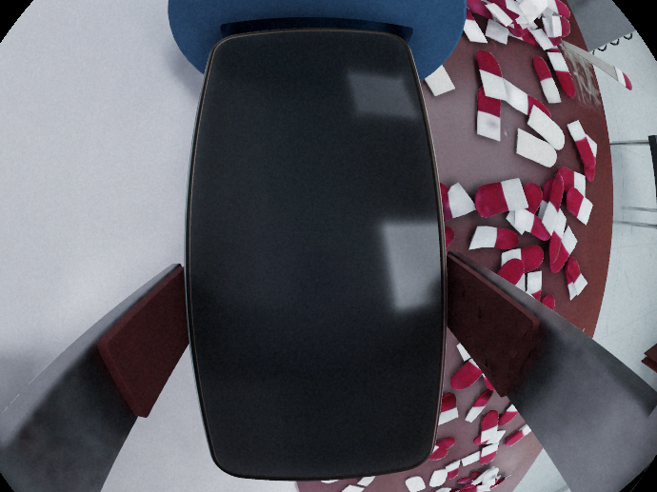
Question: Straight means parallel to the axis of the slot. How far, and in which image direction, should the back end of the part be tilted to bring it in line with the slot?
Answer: 2° to the left
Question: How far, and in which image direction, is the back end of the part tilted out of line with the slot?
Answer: 2° to the right
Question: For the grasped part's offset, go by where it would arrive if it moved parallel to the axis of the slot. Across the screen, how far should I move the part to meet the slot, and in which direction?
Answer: 3 mm to the right
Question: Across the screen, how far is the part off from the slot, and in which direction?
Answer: 3 mm to the left
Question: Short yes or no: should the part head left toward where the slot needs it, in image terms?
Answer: No
